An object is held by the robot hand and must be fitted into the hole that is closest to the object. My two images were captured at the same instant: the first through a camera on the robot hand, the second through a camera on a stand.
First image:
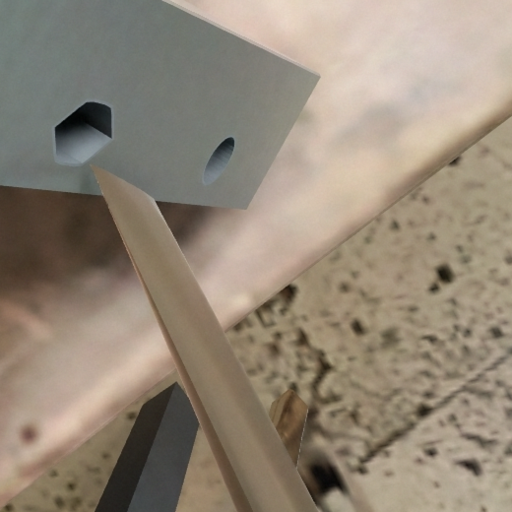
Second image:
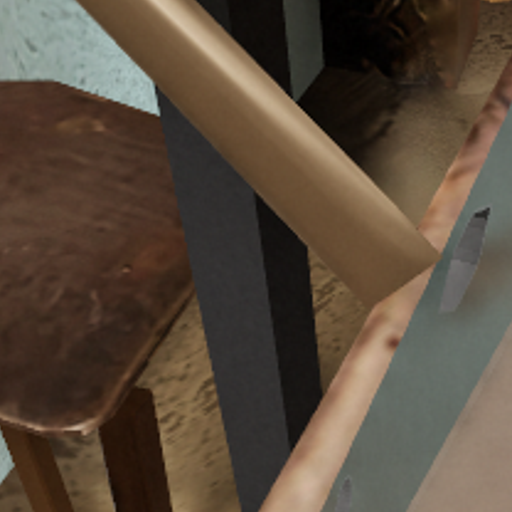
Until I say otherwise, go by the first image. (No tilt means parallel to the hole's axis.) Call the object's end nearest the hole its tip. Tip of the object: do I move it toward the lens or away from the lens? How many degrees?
Toward the lens, 23°

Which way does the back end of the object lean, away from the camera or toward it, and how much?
Toward the camera, 23 degrees.

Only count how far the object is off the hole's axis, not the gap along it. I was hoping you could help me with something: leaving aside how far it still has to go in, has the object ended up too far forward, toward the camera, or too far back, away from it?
back

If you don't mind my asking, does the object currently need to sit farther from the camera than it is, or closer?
closer

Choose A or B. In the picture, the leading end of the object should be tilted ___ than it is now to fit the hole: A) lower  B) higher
A

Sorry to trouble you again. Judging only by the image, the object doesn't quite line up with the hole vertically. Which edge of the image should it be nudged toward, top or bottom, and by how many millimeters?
Top, 2.7 mm

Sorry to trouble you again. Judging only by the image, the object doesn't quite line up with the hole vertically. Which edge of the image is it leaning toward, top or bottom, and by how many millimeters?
Bottom, 2.7 mm

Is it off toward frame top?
No
